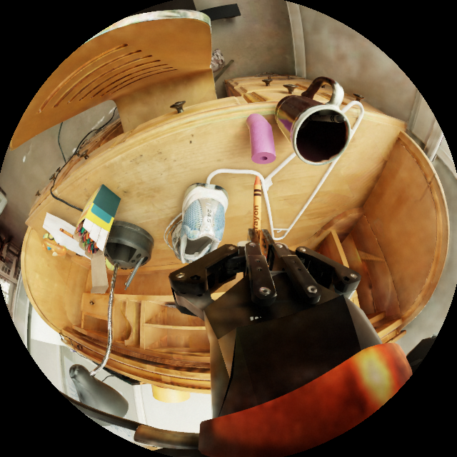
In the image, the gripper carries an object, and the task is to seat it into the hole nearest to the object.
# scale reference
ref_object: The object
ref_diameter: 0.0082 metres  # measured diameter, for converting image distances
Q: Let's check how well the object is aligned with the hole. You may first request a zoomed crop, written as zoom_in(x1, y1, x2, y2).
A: zoom_in(210, 130, 310, 230)
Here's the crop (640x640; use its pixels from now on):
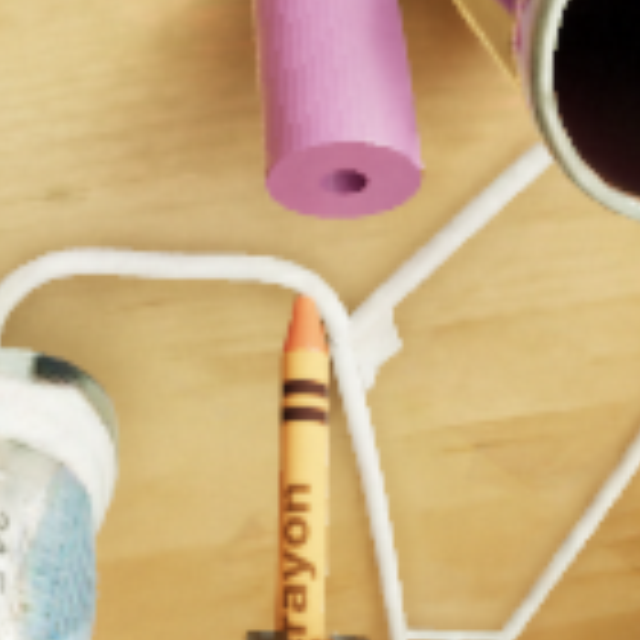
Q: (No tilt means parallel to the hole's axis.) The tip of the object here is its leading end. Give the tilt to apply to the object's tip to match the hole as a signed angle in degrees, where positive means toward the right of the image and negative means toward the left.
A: -3°
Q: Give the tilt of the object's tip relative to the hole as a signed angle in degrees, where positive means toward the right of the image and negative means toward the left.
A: +3°
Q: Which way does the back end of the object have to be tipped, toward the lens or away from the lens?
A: Toward the lens
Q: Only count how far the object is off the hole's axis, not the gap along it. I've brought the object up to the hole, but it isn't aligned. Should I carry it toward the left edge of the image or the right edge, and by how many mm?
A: The right edge, 8.6 mm
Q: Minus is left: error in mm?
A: -8.6 mm
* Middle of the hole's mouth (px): (344, 182)
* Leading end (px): (304, 297)
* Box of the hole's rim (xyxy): [319, 170, 368, 194]
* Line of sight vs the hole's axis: 60 degrees
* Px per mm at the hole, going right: 5.4
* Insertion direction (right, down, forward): [0.00, -0.99, 0.10]
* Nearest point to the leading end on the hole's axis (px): (353, 293)
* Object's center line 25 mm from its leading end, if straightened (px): (311, 431)
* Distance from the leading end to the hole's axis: 8.6 mm
